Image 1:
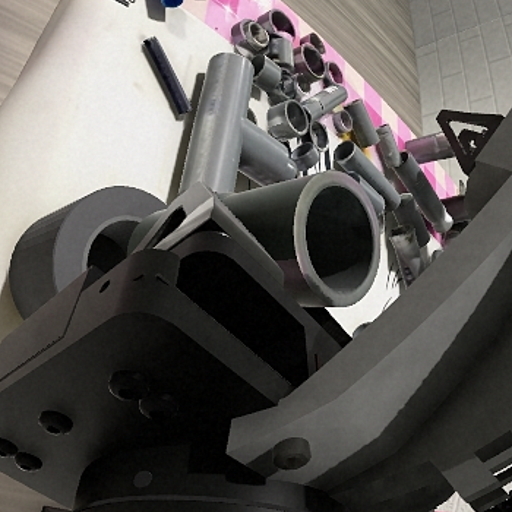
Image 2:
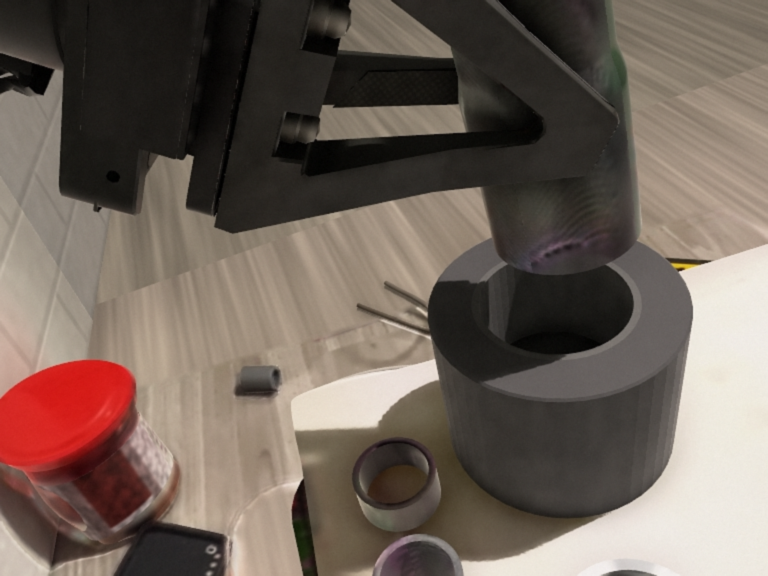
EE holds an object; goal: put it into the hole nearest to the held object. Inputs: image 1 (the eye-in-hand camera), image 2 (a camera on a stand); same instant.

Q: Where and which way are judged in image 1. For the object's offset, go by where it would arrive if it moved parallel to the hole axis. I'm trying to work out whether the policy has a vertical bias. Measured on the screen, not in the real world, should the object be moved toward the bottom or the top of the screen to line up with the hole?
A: Bottom
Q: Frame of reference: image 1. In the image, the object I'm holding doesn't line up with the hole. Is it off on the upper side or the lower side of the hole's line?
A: upper
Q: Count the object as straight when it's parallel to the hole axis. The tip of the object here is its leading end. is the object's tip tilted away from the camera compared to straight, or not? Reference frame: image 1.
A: yes
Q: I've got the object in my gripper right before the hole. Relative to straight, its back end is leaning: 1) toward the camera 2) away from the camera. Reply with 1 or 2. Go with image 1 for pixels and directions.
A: 1
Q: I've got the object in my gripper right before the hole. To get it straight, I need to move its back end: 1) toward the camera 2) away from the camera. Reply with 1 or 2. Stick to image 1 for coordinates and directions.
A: 2
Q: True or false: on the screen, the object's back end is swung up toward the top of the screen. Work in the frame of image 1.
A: False
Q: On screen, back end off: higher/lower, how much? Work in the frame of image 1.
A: Lower, 2°
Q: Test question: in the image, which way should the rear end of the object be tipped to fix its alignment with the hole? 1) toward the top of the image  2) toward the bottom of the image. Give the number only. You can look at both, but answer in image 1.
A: 1
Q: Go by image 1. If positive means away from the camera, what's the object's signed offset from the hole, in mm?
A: +3 mm
